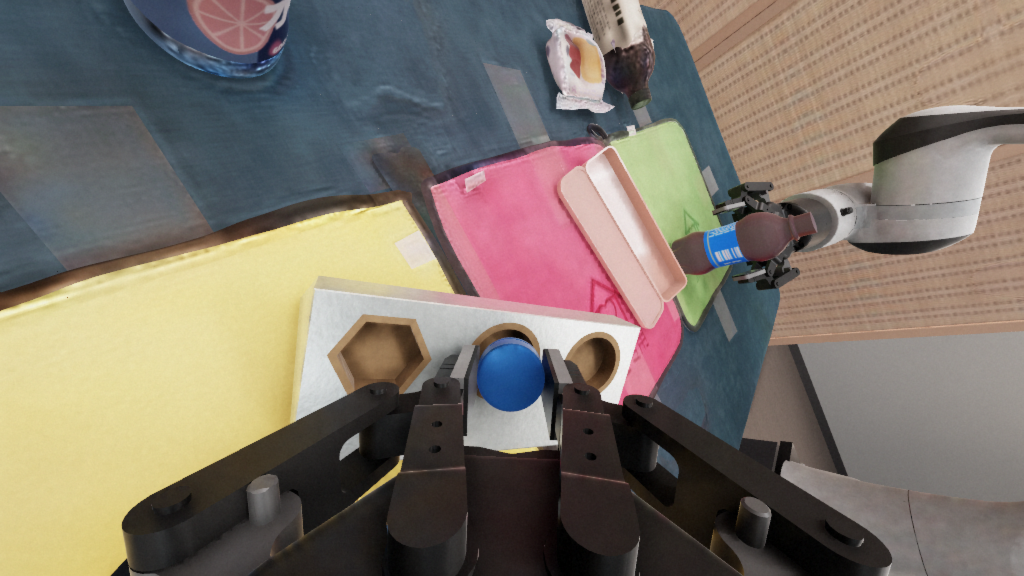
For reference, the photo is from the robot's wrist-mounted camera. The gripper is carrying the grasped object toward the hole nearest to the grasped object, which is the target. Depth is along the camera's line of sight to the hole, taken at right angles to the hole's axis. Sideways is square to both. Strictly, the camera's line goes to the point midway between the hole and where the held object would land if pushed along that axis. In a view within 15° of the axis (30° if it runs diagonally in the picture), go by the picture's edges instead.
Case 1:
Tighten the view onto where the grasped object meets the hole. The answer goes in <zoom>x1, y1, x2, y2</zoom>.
<zoom>430, 290, 560, 420</zoom>
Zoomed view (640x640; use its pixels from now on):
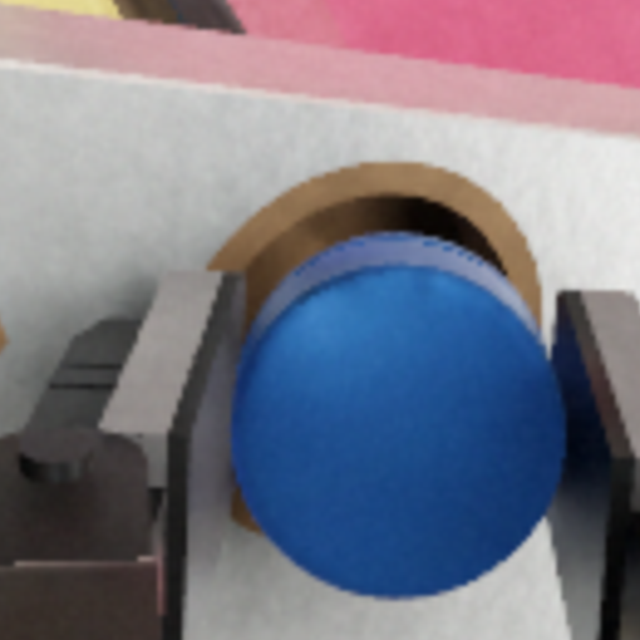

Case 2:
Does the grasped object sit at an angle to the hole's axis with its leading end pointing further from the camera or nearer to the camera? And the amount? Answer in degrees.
Further, 27.3°

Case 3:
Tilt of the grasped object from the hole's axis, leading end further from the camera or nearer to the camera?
Further

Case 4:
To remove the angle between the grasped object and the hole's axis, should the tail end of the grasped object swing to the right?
Yes
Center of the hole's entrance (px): (365, 356)
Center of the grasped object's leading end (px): (395, 388)
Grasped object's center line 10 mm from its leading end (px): (395, 414)
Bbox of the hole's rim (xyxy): [201, 193, 514, 513]
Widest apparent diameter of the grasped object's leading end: 315 px
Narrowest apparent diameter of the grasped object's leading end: 310 px
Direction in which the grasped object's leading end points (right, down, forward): [-0.01, 0.01, 1.00]
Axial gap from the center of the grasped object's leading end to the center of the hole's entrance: 0.82 cm
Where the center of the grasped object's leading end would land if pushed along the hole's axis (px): (360, 352)
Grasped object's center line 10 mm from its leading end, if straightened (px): (441, 437)
